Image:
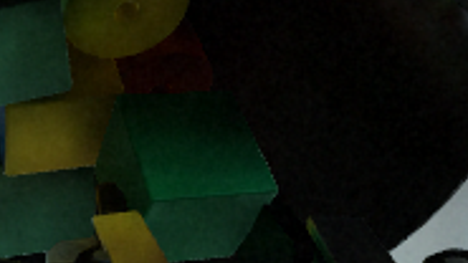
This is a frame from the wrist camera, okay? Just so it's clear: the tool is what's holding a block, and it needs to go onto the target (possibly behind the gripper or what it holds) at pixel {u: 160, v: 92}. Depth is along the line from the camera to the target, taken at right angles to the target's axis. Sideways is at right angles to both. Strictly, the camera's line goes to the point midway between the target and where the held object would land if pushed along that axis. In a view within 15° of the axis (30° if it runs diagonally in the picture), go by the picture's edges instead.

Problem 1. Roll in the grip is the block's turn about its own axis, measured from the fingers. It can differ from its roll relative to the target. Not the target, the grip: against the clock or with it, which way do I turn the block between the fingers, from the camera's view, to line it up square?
against
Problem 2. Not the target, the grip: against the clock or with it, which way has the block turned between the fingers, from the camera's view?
with
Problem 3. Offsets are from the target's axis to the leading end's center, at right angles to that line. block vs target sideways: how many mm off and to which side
4.0 mm, left
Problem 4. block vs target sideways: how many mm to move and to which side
4.0 mm, right
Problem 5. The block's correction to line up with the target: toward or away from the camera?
Away
